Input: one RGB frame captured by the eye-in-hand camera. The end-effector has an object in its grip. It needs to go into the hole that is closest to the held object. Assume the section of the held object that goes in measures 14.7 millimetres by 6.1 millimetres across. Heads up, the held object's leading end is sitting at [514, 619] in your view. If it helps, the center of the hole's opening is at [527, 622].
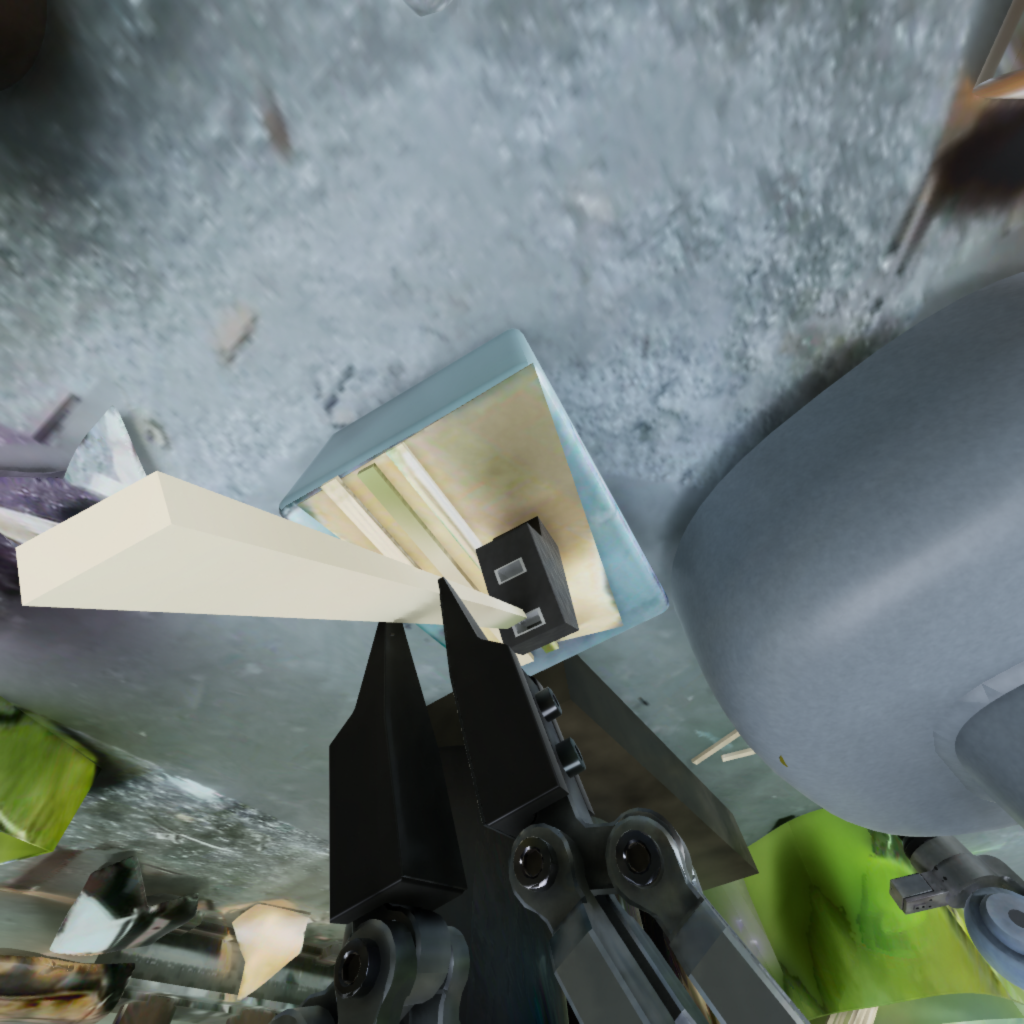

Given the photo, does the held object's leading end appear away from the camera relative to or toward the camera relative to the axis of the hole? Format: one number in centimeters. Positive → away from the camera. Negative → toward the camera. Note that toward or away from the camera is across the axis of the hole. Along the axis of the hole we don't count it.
0.7
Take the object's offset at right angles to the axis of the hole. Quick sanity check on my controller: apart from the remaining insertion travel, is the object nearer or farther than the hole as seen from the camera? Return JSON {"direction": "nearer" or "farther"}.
{"direction": "farther"}
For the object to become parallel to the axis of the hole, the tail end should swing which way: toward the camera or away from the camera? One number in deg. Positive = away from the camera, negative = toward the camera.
17
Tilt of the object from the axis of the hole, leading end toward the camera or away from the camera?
away
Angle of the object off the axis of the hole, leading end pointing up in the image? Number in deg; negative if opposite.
2
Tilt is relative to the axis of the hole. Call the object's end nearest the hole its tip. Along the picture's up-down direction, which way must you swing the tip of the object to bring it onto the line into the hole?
Downward
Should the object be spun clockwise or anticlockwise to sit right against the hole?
clockwise
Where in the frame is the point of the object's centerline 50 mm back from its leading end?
[500, 616]
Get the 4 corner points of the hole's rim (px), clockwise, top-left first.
[513, 621], [537, 609], [542, 623], [517, 634]
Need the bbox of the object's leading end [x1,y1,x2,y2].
[502, 609, 527, 629]
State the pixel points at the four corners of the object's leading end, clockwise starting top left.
[502, 620], [522, 609], [527, 617], [507, 629]
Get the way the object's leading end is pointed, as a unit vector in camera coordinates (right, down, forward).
[0.16, 0.27, 0.95]
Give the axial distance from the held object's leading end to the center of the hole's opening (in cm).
0.5 cm
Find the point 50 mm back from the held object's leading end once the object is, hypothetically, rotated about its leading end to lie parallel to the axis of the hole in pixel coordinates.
[477, 602]
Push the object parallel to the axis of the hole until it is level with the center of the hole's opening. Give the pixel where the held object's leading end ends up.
[517, 620]
